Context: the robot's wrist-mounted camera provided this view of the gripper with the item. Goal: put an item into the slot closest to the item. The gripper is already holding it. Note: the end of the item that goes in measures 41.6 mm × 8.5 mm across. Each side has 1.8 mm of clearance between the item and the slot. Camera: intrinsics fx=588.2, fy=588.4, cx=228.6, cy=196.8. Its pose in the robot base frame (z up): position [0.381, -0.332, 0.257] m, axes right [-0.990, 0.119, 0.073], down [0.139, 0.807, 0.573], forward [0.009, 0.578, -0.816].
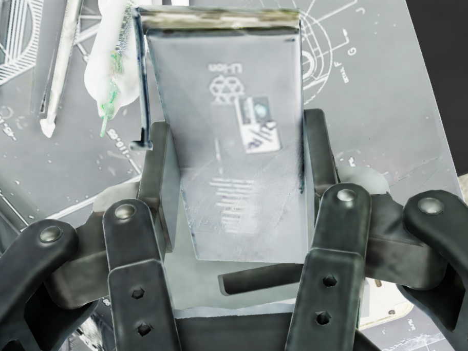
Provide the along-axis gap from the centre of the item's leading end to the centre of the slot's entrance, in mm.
21 mm
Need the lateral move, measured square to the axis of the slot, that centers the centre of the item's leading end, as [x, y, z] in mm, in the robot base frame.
[-9.8, 0.0, -10.2]
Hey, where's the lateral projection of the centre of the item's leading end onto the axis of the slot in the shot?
[274, 235]
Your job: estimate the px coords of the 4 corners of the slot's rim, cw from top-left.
[221, 275], [328, 255], [336, 274], [225, 295]
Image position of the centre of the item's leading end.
[252, 255]
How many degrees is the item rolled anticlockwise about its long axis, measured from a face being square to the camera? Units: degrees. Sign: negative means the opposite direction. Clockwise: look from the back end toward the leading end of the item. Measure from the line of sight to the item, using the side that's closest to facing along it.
-10
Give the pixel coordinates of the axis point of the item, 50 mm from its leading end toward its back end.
[239, 152]
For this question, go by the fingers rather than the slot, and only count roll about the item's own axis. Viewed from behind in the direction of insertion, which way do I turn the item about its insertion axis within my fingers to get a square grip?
Anticlockwise
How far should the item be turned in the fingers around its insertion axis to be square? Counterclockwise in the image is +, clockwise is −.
6°
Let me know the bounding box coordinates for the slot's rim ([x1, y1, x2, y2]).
[221, 255, 336, 295]
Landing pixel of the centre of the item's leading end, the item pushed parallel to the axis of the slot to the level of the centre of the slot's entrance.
[257, 296]
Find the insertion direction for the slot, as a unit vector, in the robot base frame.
[0.00, 1.00, 0.00]
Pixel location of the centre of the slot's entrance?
[278, 275]
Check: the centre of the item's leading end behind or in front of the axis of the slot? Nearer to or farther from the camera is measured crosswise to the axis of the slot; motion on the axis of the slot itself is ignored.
in front
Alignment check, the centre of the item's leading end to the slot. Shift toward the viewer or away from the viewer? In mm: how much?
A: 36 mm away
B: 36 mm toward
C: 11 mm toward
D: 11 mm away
D
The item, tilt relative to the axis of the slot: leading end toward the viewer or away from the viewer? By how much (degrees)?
away, 8°
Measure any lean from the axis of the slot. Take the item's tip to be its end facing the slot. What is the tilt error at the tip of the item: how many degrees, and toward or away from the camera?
8° away from the camera
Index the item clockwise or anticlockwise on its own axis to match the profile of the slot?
anticlockwise
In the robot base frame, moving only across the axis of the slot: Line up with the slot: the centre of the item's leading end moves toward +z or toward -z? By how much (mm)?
-z, 10 mm
